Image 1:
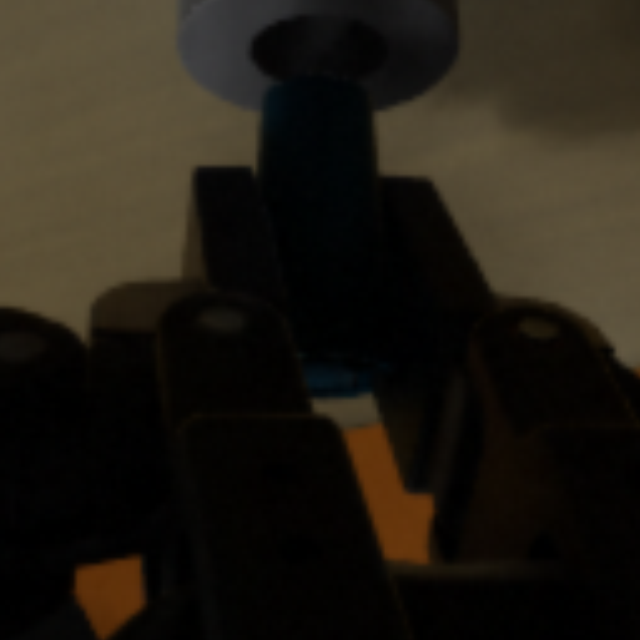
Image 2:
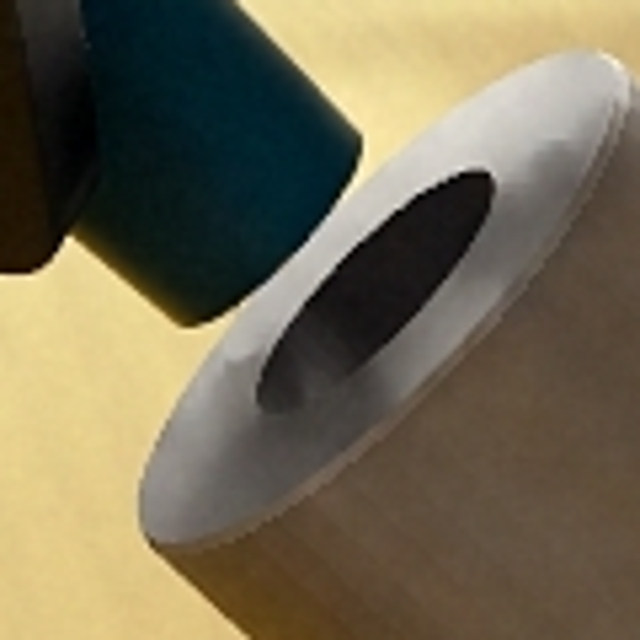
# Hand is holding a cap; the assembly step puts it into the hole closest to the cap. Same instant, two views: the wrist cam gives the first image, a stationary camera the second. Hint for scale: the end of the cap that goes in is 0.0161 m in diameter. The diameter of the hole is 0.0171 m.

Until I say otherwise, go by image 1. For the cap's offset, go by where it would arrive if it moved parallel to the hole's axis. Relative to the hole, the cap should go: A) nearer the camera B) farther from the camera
A
